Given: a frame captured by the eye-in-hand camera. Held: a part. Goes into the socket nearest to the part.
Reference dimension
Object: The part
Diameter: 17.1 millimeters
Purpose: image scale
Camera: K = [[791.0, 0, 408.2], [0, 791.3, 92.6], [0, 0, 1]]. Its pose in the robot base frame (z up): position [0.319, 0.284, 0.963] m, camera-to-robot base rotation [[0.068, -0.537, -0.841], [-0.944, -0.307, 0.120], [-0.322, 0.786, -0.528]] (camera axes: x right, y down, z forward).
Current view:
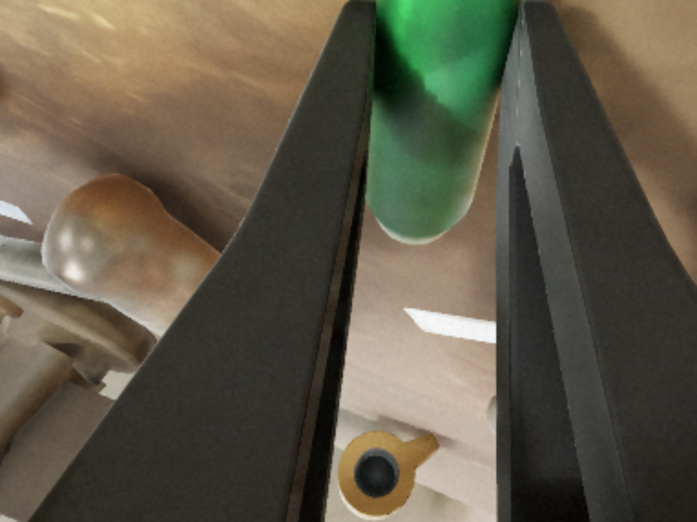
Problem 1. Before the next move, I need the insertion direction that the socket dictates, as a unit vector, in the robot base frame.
[-1.00, 0.00, 0.00]
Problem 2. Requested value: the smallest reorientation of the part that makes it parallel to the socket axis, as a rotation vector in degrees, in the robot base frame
[0, -4, -1]
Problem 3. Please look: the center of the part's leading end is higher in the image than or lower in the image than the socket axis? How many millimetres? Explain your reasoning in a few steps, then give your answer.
Leading end at (414, 212), socket at (376, 472)
Gap along the axis ≈ 256.6 mm
Pushed straight in, it lands at (370, 454)
Its miss has a component of 18.2 px up in the image
Scale that way ≈ 2.53 px/mm
Offset = 18.2 / 2.53 = 7.2 mm
Answer: Higher, 7.2 mm
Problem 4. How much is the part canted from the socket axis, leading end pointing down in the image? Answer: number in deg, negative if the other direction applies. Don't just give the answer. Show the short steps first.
Leading end at (414, 212)
30 mm back along its center line: (430, 105)
If it were straight, that would be at (430, 117)
The difference has a component of 12.7 px up in the image
At about 6.51 px/mm, that's 12.7 / 6.51 = 2.0 mm
Its rear end leans asin(2.0 / 30) = 4° that way, so its leading end points down in the image
Answer: 4
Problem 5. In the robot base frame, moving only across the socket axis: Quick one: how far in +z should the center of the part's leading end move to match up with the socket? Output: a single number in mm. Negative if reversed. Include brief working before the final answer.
Move right ≈ 2.7 mm, along [0.00, -0.95, -0.32]
Move down in the image ≈ 7.2 mm, along [0.00, -0.32, 0.95]
z: 2.7 × -0.32 + 7.2 × 0.95 = 6.0 mm
Answer: 6.0
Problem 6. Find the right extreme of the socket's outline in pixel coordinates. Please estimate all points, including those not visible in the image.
(397, 472)
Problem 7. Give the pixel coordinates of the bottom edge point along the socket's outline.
(376, 495)
